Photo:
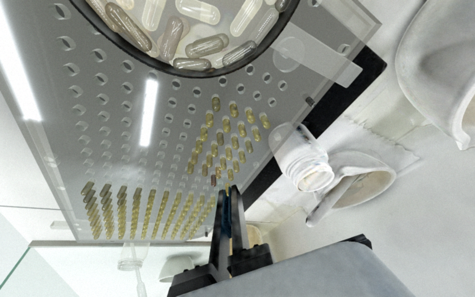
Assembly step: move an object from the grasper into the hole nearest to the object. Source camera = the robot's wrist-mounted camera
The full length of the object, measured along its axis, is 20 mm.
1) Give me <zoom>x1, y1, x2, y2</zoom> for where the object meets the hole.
<zoom>170, 140, 270, 240</zoom>
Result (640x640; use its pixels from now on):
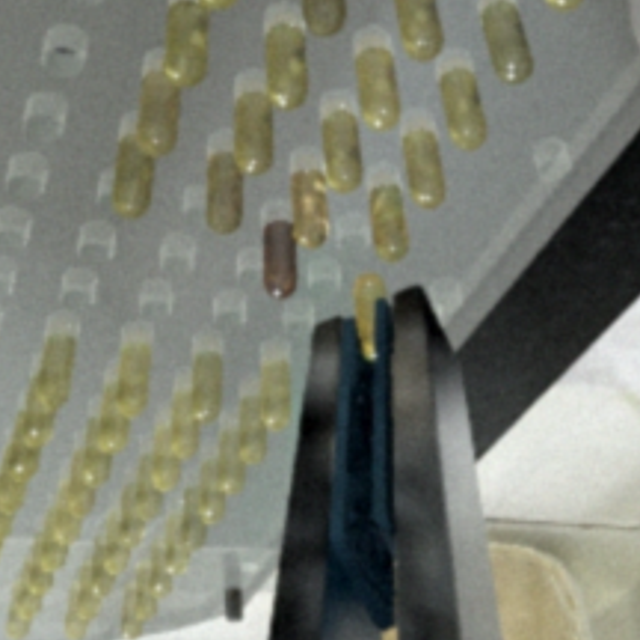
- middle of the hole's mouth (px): (354, 243)
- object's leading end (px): (367, 277)
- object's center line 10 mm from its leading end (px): (373, 316)
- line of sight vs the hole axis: 54°
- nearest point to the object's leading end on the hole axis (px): (356, 271)
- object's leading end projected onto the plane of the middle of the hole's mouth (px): (364, 249)
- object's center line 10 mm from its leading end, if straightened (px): (372, 322)

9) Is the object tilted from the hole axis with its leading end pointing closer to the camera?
no

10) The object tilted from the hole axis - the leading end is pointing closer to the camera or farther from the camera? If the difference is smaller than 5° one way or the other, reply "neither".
farther

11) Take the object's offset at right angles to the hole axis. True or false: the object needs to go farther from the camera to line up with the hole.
False
